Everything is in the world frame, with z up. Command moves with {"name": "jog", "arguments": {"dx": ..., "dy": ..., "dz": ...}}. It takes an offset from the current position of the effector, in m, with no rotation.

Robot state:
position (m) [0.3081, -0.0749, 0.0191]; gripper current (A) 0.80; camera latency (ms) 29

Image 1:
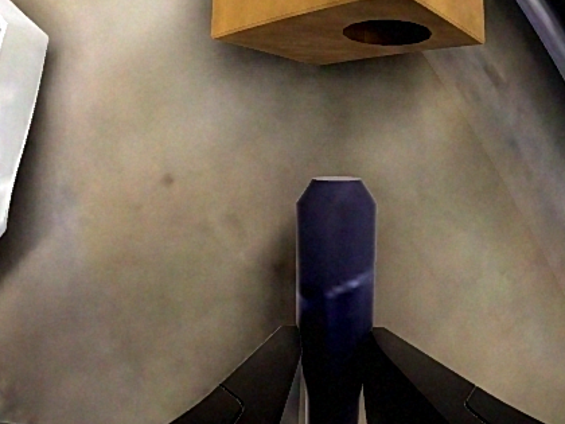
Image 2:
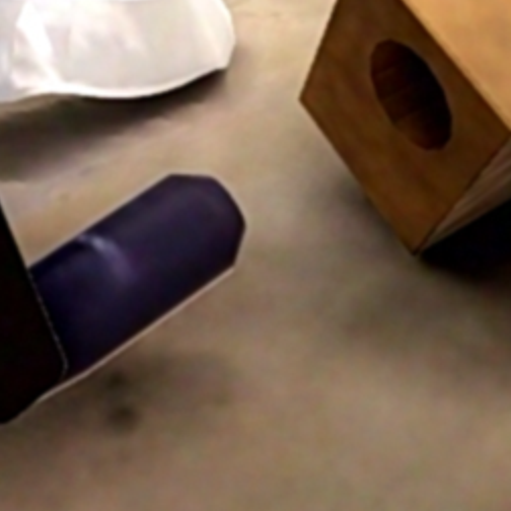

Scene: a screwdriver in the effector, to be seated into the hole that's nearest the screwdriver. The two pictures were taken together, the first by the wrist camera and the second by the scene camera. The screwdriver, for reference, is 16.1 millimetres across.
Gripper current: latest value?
0.80 A
